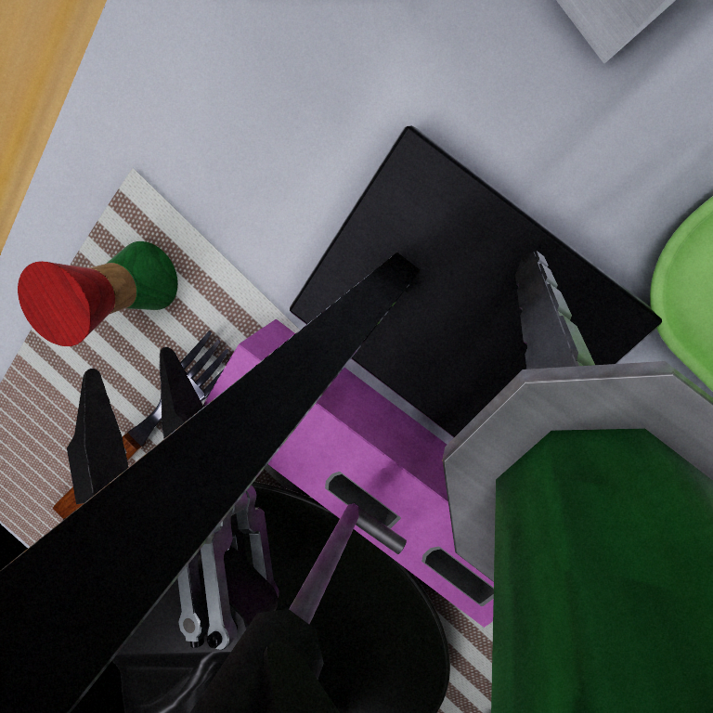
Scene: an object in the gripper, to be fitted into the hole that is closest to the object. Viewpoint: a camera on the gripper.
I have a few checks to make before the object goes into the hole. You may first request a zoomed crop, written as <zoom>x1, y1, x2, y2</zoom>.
<zoom>220, 363, 570, 713</zoom>
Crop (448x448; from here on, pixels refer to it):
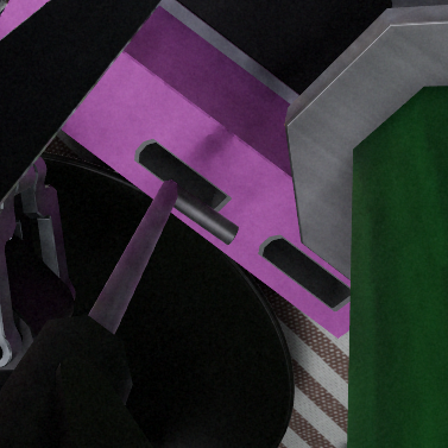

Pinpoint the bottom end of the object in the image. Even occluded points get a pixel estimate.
x=198, y=207

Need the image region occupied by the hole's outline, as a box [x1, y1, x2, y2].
[138, 143, 226, 213]

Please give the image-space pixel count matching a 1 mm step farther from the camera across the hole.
2.3

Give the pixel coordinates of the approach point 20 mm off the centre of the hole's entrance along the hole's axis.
x=163, y=216

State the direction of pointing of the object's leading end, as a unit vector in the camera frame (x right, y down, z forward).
[0.17, -0.03, 0.99]

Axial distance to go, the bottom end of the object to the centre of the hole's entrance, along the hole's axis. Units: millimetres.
17 mm

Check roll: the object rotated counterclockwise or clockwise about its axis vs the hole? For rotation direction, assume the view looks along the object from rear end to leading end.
counterclockwise

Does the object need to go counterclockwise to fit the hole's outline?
No

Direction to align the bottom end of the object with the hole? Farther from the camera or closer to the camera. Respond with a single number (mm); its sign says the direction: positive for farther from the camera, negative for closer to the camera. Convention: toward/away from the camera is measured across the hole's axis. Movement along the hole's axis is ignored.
6

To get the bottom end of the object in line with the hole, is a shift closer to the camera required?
no

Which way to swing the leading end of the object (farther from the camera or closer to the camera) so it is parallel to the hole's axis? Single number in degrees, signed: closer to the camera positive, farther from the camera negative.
20
